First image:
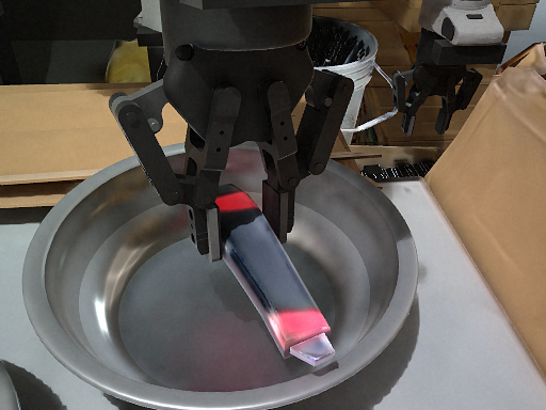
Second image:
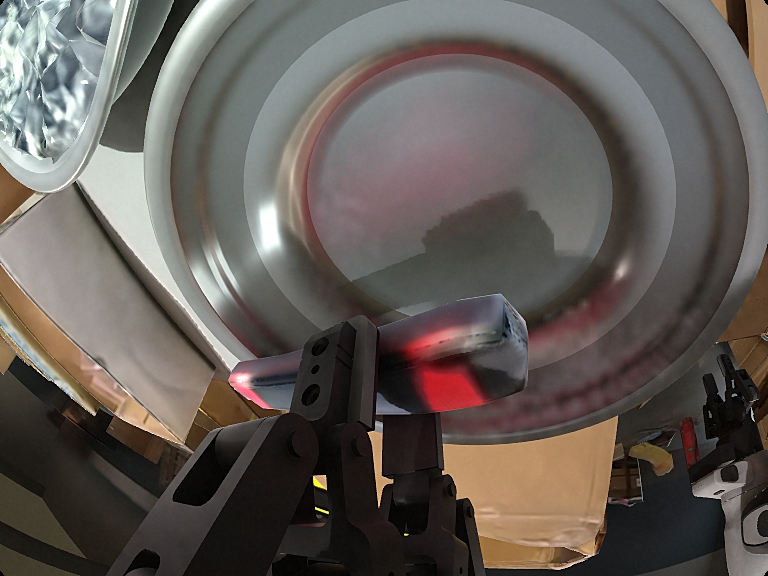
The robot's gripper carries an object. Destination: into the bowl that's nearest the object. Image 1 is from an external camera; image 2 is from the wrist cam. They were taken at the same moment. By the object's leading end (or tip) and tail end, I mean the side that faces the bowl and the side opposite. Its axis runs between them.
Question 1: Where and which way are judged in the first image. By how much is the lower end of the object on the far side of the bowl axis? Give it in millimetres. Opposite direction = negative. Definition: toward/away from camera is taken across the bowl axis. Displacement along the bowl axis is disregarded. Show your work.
The first image: leading end at x=256, y=265, bowl at x=226, y=233
The second image: leading end at x=358, y=361, bowl at x=455, y=319
Let g be the gap along the axis, d the offset away from the first image's camera, and s the offset to the right in the first image
s ≈ 19.4 mm
In the first image it looks -19.9 mm out along the axis: 0.75 g + 0.66 d - 0.02 s = -19.9
In the second image it looks -37.3 mm across the axis (right is positive): 1.0 d + 0.05 s = -37.3
Solving: g = 7.7 mm, d = -38.3 mm
So: -38.3
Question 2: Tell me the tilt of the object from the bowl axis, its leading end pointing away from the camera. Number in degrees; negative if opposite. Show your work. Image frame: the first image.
Leading end at x=256, y=265
10 mm back along its center line: x=256, y=253
If it were straight, that would be at x=256, y=253
The difference has a component of 0.2 px towards the camera
At about 1.15 px/mm, that's 0.2 / 1.15 = 0.2 mm
Its tail end leans asin(0.2 / 10) = 1° that way, so its leading end points away from the camera
So: 1
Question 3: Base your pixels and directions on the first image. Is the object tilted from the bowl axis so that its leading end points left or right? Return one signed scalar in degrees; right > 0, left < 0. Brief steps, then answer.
Leading end at x=256, y=265
10 mm back along its center line: x=256, y=253
If it were straight, that would be at x=256, y=253
The difference has a component of 0.1 px left
At about 1.66 px/mm, that's 0.1 / 1.66 = 0.1 mm
Its tail end leans asin(0.1 / 10) = 1° that way, so its leading end points right
So: 1
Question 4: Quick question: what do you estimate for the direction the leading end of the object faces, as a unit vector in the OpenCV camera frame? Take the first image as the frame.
[-0.02, 0.78, 0.63]
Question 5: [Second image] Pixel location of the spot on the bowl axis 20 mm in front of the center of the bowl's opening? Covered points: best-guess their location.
x=451, y=366
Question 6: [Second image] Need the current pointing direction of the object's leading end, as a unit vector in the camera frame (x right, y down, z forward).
[0.22, -0.68, 0.70]
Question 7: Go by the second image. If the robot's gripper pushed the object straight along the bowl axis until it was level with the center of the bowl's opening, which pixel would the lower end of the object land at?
x=363, y=346
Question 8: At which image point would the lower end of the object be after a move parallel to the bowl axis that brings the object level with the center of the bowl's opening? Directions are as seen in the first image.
x=256, y=273
